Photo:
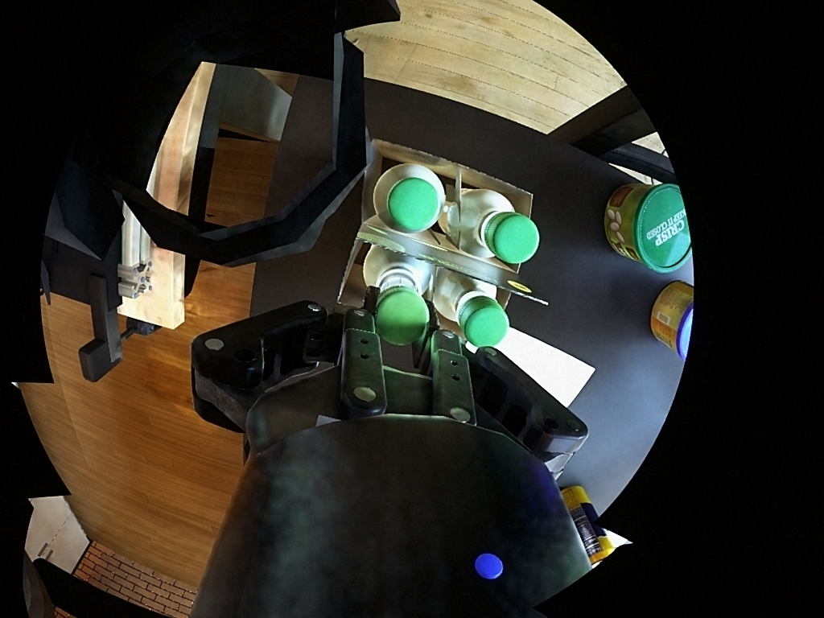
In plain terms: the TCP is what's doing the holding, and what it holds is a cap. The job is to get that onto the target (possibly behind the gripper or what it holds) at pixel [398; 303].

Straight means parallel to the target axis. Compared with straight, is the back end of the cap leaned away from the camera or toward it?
Toward the camera
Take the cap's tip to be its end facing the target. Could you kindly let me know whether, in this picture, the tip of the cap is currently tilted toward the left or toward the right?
The tip is tilted toward the left.
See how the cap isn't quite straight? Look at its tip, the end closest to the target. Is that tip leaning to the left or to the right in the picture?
Left
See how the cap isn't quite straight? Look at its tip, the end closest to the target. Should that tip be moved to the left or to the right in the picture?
Right
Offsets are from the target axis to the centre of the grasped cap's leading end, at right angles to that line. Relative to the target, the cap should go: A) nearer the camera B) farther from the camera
A
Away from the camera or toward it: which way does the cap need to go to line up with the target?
toward
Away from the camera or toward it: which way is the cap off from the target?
away
